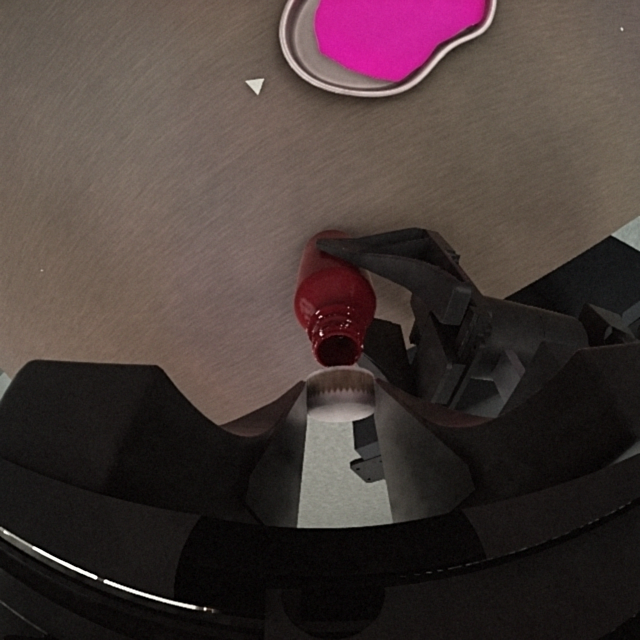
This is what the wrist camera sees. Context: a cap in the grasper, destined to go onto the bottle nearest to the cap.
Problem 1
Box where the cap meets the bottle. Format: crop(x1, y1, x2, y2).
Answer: crop(220, 280, 390, 450)
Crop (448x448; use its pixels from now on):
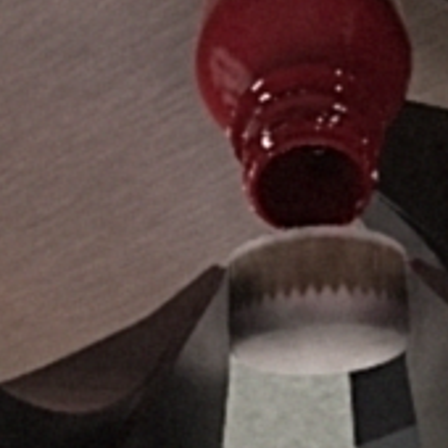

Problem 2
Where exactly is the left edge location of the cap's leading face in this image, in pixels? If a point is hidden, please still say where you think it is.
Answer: [224, 269]

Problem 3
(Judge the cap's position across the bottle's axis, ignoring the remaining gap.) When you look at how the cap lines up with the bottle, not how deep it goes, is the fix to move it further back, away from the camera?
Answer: Yes

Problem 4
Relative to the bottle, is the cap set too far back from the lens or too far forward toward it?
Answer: Too far forward toward the lens, 5.2 mm.

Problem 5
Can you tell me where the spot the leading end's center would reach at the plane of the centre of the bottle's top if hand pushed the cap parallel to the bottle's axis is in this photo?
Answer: [310, 168]

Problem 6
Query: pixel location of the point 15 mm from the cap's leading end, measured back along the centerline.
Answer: [320, 350]

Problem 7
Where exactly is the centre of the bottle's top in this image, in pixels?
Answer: [311, 189]

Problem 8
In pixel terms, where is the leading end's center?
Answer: [315, 264]

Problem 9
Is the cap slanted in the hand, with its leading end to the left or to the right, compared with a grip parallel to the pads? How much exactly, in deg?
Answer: left, 1°

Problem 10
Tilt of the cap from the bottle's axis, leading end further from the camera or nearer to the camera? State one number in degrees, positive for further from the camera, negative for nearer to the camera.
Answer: -24

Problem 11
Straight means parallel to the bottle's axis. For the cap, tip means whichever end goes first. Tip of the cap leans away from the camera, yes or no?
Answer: No

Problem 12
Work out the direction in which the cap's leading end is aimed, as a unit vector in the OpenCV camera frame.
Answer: [-0.03, -0.83, 0.56]

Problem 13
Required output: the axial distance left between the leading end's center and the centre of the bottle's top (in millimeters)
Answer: 27.3 mm
